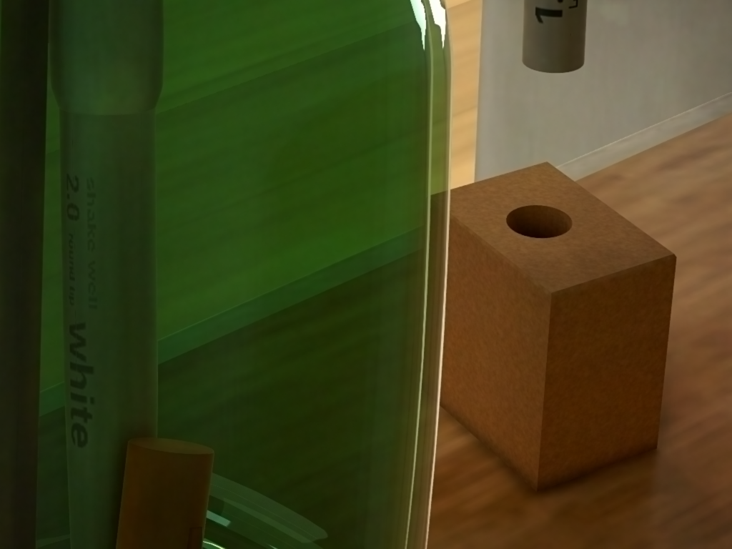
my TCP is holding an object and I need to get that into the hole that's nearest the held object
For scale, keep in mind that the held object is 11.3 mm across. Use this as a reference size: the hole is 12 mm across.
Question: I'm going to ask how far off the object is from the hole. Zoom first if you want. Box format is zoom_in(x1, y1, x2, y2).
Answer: zoom_in(332, 0, 732, 400)
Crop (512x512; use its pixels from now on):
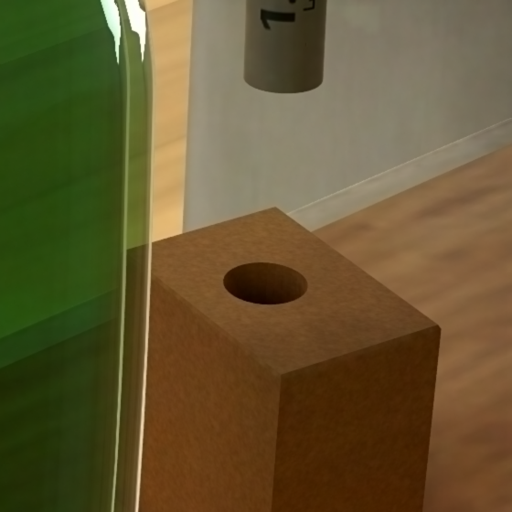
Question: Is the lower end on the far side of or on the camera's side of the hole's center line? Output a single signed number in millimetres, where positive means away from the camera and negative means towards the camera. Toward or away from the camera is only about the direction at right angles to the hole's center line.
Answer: 5.1
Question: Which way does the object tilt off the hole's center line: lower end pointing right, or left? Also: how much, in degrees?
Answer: right, 1°
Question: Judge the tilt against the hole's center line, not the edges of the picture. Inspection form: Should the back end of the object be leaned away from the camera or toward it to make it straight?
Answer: The back end should be leaned 6° toward the camera.
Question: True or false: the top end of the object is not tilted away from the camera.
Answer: False
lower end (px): [283, 79]
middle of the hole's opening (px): [265, 283]
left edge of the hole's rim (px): [223, 280]
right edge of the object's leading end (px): [323, 81]
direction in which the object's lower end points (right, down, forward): [-0.01, 0.90, 0.43]
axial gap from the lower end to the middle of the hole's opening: 29.8 mm
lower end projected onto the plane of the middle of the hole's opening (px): [269, 266]
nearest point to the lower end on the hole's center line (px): [278, 95]
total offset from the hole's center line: 5.1 mm
